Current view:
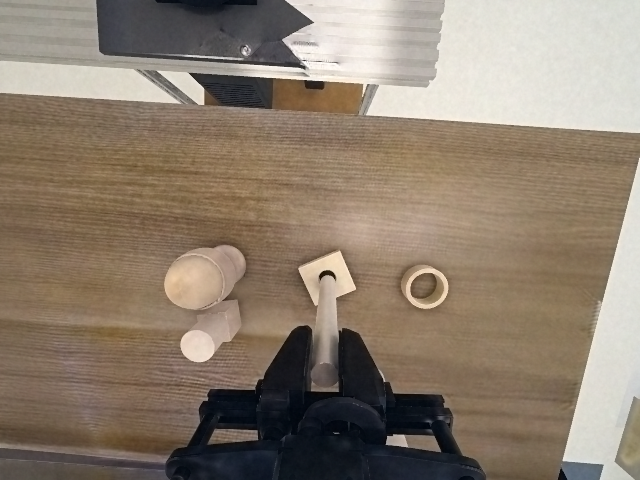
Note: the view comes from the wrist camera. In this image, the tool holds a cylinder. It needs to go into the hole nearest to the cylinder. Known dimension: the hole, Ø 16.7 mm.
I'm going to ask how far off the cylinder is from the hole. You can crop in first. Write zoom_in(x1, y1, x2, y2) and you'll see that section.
zoom_in(280, 240, 380, 340)
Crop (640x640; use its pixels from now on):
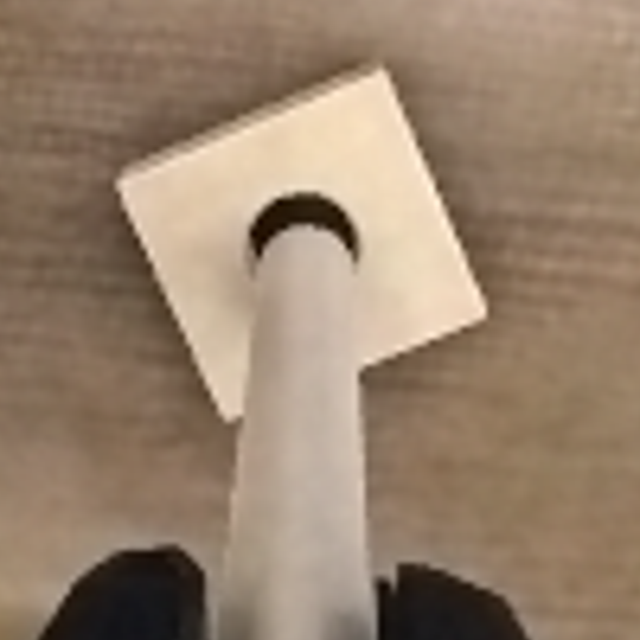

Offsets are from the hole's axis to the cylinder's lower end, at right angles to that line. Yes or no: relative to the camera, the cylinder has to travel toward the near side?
Yes

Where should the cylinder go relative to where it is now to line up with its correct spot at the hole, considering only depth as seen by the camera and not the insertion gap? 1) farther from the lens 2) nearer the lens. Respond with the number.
2

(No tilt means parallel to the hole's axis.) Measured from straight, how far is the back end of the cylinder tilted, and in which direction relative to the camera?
4°, away from the camera

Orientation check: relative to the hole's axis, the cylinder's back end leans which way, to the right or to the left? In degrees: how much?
Left, 1 deg

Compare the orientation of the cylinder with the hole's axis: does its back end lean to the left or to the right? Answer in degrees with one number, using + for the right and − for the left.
-1

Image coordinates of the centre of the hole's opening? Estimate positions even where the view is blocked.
(302, 247)

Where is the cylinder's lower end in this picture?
(305, 270)

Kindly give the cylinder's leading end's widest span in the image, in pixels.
95 px

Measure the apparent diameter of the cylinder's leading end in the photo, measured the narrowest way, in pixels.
89 px

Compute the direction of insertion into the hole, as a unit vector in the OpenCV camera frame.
[0.02, -0.14, 0.99]

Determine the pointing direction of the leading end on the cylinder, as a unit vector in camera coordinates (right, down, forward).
[0.03, -0.21, 0.98]

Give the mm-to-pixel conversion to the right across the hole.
6.4

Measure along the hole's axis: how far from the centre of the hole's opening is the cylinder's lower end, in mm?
Can't tell exactly at this size: about 0 to 17 mm. A closer look would settle it.

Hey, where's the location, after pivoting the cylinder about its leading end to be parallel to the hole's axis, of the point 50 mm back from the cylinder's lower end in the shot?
(310, 402)

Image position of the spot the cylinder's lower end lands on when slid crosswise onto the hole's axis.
(302, 248)

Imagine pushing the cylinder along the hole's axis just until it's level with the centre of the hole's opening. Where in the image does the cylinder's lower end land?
(305, 268)

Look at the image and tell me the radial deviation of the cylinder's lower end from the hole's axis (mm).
4 mm
